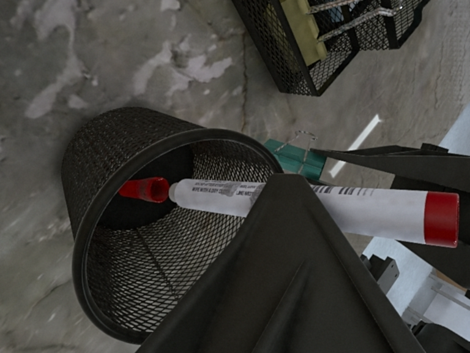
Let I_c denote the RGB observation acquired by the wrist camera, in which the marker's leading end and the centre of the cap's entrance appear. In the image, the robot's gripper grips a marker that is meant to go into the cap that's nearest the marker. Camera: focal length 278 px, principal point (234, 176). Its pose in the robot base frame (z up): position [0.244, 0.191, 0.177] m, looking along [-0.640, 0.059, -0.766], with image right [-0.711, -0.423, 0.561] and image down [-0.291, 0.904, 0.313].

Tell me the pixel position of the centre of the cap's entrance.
(159, 189)

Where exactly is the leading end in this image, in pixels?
(167, 191)

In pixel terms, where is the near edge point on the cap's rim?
(150, 189)

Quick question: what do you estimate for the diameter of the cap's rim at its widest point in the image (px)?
23 px

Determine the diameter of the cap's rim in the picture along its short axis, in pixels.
18 px

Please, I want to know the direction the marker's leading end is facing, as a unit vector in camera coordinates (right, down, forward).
[-0.76, -0.02, 0.65]

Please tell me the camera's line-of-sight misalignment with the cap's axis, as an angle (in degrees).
39.5°

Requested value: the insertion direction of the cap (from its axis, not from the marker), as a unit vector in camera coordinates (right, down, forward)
[-0.81, 0.01, 0.58]

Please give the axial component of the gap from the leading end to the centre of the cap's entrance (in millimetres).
12.4 mm

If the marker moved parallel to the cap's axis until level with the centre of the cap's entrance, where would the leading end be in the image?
(151, 190)

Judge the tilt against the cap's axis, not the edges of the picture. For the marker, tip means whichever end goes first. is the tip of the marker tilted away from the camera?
yes

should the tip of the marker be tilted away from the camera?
no

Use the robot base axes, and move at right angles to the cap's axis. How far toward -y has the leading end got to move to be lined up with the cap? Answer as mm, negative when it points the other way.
1.5

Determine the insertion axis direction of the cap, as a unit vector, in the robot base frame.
[0.21, 0.38, -0.90]

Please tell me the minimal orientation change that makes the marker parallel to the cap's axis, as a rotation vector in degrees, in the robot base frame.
[3, -4, -1]

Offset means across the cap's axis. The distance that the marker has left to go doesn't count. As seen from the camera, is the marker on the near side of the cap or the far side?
near

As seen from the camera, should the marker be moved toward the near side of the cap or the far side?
far

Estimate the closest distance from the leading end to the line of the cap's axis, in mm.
5.6 mm
